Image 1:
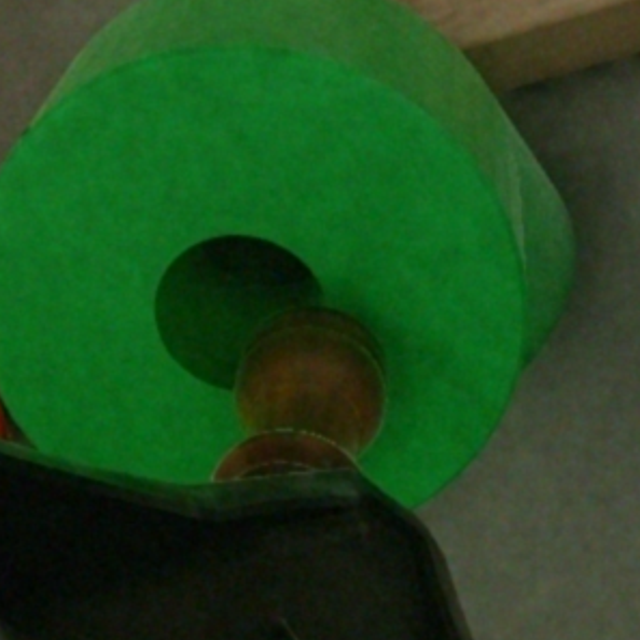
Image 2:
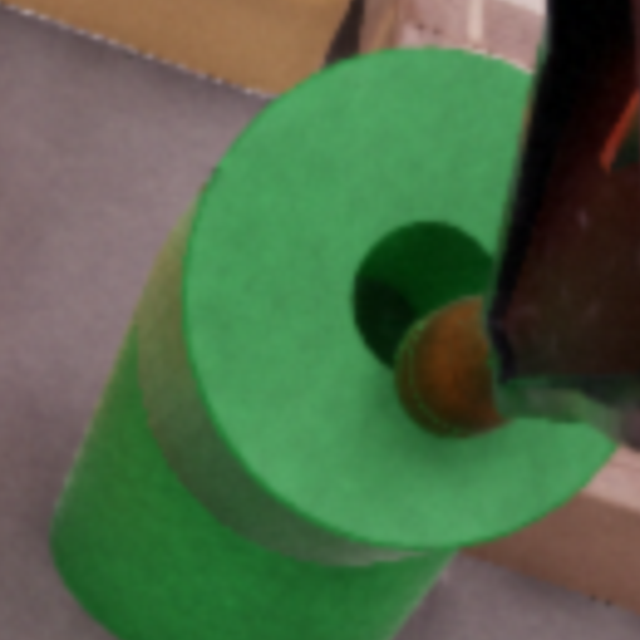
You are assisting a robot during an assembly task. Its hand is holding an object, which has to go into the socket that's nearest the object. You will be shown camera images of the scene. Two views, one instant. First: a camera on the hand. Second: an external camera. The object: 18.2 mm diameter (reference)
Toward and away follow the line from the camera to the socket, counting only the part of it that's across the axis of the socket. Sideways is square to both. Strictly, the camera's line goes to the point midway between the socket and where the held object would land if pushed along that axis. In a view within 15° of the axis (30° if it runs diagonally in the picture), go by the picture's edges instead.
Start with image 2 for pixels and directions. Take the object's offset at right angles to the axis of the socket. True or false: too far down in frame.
True
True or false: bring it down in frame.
False
